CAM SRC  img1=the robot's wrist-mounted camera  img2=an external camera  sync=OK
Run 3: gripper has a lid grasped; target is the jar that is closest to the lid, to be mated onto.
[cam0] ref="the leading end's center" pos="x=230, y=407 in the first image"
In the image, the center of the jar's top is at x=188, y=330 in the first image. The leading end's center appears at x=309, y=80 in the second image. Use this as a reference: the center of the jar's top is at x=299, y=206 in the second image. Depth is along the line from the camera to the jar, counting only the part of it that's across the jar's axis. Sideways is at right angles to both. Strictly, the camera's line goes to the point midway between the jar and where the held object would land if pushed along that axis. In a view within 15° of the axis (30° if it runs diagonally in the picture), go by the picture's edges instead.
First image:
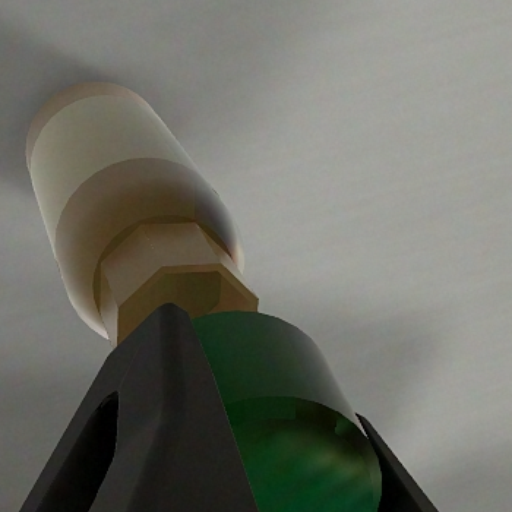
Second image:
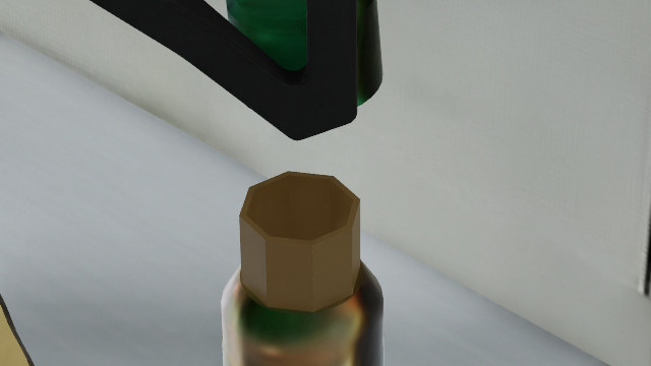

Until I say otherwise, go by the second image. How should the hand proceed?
Swing the lid's rear end 3° to the right and 4° toward the viewer, pivoting on its leading end. Shift the lid 2.9 mm to the left and 3.4 mm toward the viewer. Then push it straight on.
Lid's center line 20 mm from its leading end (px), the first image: x=258, y=496
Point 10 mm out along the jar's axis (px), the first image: x=201, y=359
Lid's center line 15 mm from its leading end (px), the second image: x=303, y=18
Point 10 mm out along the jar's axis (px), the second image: x=298, y=170
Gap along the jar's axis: 31.2 mm
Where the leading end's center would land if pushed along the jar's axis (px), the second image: x=312, y=196
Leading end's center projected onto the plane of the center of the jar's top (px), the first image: x=182, y=309
